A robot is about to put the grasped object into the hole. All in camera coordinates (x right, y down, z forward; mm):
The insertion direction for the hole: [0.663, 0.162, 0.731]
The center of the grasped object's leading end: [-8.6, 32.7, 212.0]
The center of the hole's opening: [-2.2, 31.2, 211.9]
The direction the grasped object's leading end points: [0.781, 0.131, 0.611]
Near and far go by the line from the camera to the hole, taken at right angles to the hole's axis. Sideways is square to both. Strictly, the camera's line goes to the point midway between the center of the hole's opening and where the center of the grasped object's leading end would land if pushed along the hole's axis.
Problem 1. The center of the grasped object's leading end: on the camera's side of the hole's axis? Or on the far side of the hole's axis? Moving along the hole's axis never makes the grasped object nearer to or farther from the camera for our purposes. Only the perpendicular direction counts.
far side

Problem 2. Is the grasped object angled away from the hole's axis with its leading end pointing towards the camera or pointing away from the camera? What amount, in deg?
10 degrees towards

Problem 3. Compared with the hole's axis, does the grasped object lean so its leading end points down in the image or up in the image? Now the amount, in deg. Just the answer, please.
1 degree up
